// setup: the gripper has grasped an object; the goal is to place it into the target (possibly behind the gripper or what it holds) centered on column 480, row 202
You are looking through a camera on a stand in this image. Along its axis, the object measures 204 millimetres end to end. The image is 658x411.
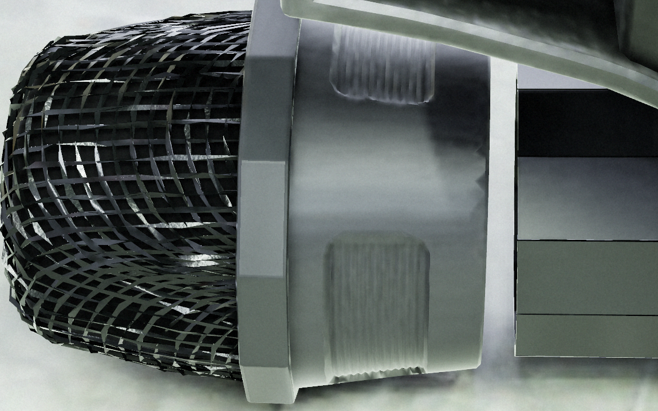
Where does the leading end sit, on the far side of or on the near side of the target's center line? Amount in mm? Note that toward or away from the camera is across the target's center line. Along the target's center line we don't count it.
Unclear from this view: somewhere between 17 mm to the near side and 10 mm to the far side. I'd look again from closer, or from another side.
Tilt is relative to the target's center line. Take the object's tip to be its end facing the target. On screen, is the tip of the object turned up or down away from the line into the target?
down
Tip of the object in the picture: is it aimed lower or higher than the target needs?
lower
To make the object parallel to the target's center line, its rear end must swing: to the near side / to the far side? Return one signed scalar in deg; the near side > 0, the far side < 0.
-1
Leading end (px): (513, 209)
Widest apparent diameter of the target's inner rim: 325 px
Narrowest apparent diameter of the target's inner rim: 7 px
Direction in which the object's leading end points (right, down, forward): [-1.00, 0.01, 0.08]
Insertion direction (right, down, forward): [-1.00, -0.03, 0.07]
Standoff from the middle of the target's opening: 4 mm
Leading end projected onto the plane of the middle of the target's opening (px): (480, 208)
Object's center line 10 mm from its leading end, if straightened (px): (593, 211)
